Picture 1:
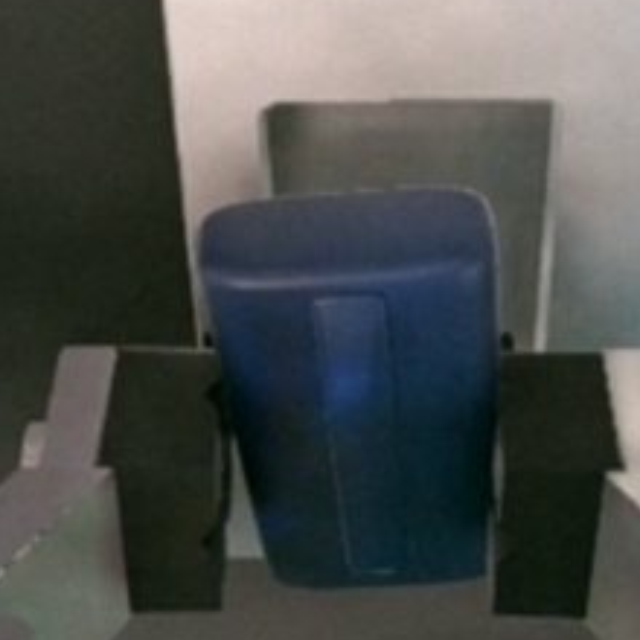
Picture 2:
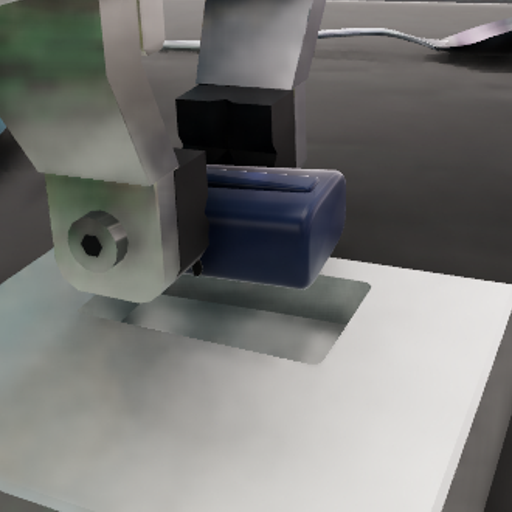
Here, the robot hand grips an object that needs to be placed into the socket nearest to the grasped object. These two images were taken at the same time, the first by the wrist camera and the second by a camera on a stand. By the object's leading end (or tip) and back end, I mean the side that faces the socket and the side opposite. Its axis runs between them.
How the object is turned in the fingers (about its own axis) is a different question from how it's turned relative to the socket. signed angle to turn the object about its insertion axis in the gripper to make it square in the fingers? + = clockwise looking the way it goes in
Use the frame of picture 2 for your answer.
+6°
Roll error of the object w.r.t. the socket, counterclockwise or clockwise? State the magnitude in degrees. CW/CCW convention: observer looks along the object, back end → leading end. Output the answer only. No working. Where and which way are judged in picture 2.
4° counterclockwise
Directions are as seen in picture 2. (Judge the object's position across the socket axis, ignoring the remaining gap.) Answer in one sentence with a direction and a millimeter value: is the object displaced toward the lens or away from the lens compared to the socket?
It is displaced 5.8 mm away from the lens.
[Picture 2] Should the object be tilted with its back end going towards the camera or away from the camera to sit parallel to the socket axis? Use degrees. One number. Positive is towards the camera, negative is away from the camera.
0
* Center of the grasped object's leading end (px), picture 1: [361, 352]
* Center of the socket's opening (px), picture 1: [410, 282]
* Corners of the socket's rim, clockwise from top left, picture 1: [255, 102], [563, 97], [544, 437], [279, 438]
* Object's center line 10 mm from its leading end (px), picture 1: [360, 425]
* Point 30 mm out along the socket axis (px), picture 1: [414, 513]
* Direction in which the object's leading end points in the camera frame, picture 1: [0.05, -0.61, 0.79]
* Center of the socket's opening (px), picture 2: [224, 298]
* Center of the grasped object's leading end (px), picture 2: [211, 251]
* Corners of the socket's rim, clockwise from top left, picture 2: [72, 313], [152, 247], [374, 283], [319, 366]
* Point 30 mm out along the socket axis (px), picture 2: [214, 113]
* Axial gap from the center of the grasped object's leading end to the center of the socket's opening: 5.4 mm
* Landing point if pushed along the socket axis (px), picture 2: [213, 282]
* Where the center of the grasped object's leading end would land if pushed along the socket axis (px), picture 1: [362, 315]
